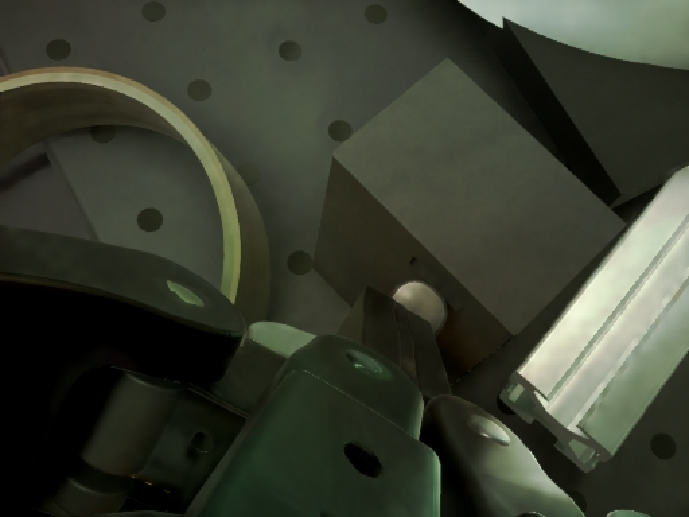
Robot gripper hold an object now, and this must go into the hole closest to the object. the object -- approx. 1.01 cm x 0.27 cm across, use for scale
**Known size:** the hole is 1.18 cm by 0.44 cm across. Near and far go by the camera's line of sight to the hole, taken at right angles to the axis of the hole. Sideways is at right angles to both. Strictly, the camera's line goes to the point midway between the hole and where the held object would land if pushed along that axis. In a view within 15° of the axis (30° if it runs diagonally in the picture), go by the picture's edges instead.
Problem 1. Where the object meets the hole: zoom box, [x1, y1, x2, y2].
[370, 230, 510, 370]
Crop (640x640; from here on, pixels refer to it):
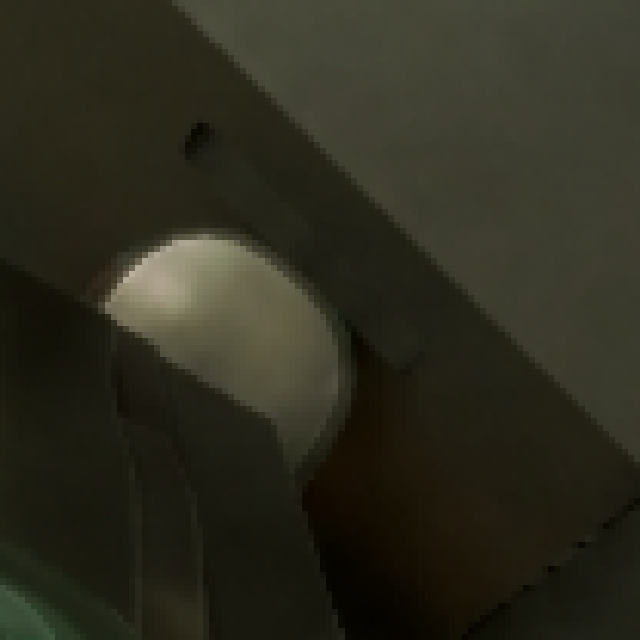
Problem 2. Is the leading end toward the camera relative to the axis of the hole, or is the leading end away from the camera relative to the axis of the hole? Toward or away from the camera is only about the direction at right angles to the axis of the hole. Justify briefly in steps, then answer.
Leading end at (283, 268), hole at (302, 248)
Gap along the axis ≈ 1.7 mm
Pushed straight in, it lands at (315, 238)
Its miss has a component of 15.9 px toward the camera
Scale that way ≈ 9.67 px/mm
Offset = 15.9 / 9.67 = 1.6 mm
=> Toward
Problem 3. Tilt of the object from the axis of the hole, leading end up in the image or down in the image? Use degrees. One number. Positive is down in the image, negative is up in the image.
-10
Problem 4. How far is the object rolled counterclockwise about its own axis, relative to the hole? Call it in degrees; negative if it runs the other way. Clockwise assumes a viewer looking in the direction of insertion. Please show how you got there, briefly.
Across its leading end, its midline runs from (197, 199) to (369, 336)
Matched to the hole, that would run from (194, 203) to (373, 333)
So it's rolled about 8° clockwise
=> -8
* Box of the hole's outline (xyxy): [179, 115, 432, 379]
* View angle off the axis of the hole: 70°
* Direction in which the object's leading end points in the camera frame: [0.59, -0.75, 0.30]
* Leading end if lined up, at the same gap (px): (271, 277)
